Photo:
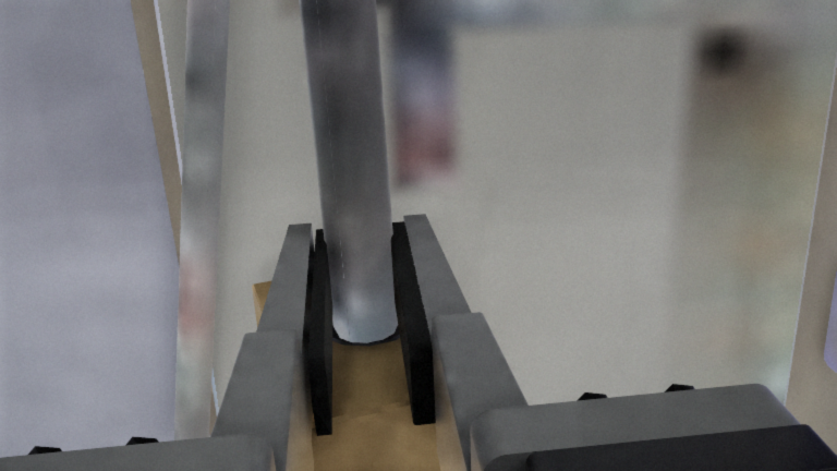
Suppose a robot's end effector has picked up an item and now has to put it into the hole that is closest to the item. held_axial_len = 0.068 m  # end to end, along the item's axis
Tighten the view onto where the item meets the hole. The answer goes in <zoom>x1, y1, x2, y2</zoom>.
<zoom>190, 60, 530, 400</zoom>
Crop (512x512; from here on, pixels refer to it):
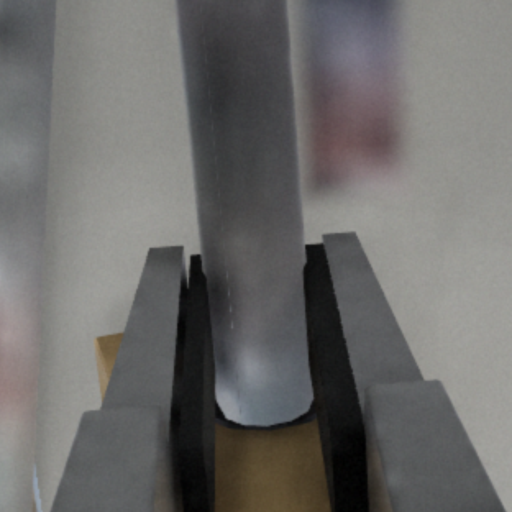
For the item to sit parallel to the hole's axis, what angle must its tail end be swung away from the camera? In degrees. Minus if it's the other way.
0
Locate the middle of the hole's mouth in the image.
(268,395)
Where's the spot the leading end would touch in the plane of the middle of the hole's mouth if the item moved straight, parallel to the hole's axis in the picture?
(267,409)
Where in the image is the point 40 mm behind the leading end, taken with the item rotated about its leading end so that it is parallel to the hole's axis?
(240,79)
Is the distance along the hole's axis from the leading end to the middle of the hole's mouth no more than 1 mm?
yes
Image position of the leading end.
(267,407)
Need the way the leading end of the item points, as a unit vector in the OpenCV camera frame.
[0.06, 0.94, 0.34]
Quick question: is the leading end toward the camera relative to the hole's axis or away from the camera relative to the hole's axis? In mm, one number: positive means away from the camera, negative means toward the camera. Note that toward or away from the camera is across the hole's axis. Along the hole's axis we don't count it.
-3.7
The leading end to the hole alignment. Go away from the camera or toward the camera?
away
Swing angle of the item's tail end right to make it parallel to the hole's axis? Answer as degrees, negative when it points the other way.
0
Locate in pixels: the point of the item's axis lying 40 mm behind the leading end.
(237,79)
